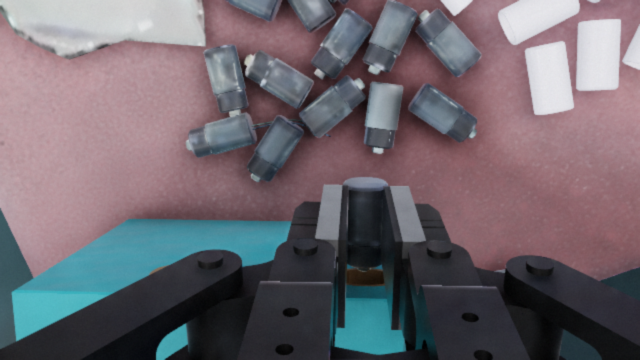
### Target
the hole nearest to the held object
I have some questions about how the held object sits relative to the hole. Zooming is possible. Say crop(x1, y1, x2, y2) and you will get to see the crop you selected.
crop(290, 170, 440, 320)
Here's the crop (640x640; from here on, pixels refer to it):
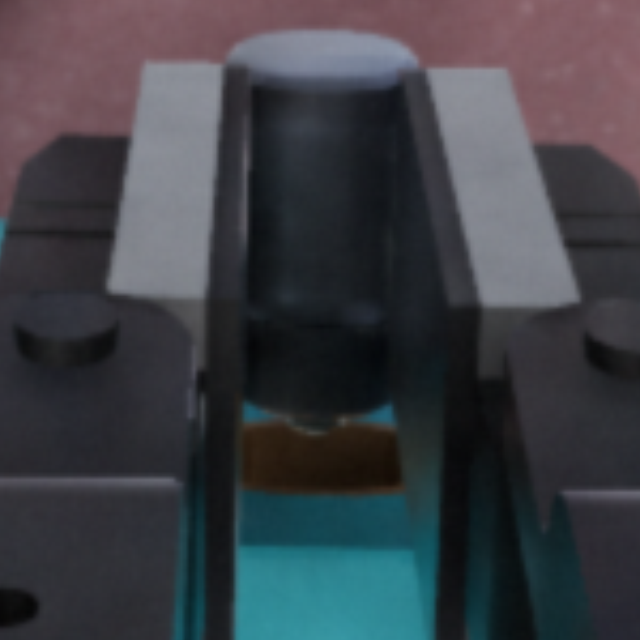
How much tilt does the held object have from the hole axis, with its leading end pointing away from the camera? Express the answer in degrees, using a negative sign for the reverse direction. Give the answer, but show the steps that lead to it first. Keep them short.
If it were straight, the held object would be seen about 71° from end-on
It's seen about 62° from end-on
Its back end leans 71 - 62 = 9° closer to the camera, so its leading end points farther from the camera
=> 9
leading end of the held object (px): (315, 422)
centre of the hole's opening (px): (320, 455)
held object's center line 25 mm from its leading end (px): (321, 74)
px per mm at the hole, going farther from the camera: 5.0
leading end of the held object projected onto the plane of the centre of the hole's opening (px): (314, 457)
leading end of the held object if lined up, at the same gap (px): (320, 420)
